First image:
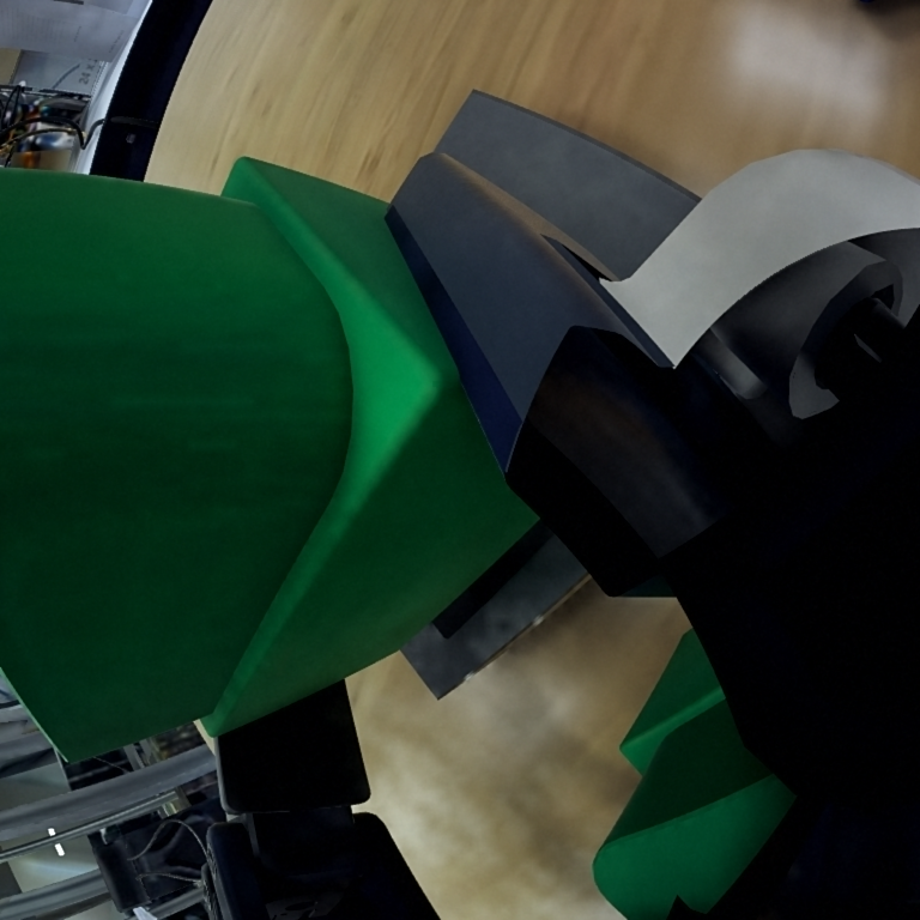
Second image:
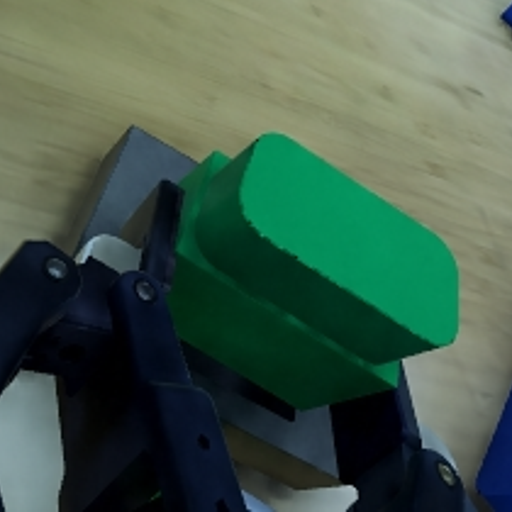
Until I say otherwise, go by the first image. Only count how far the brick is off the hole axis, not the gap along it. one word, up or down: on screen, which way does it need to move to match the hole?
up

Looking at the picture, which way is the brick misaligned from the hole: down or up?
Down

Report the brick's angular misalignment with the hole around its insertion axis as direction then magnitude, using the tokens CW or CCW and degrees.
CW 3

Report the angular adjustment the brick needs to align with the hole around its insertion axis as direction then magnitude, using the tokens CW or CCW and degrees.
CCW 3

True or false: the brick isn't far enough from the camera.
False

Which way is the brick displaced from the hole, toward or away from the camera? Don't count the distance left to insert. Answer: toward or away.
away

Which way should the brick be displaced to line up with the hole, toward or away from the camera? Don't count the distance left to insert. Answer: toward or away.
toward
